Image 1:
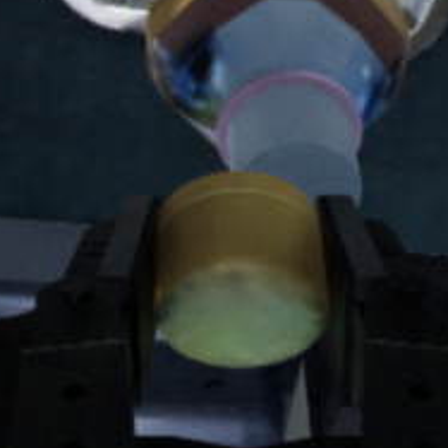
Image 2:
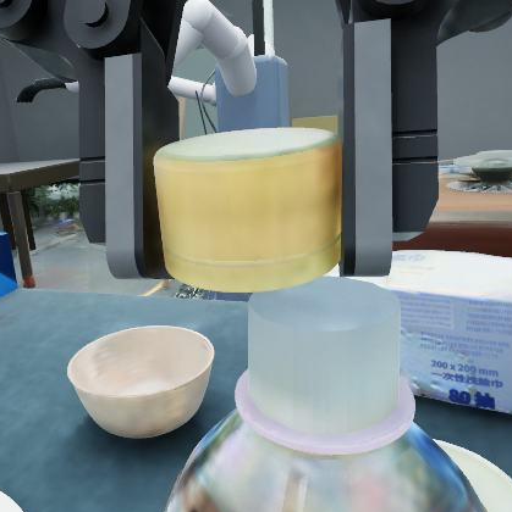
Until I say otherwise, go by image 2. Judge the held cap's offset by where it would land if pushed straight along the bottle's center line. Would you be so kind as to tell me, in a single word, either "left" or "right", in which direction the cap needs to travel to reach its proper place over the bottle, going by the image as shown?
right
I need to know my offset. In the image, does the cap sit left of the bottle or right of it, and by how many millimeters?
Left of it, 12.6 mm
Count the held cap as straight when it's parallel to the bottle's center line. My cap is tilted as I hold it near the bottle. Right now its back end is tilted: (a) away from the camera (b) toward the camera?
b
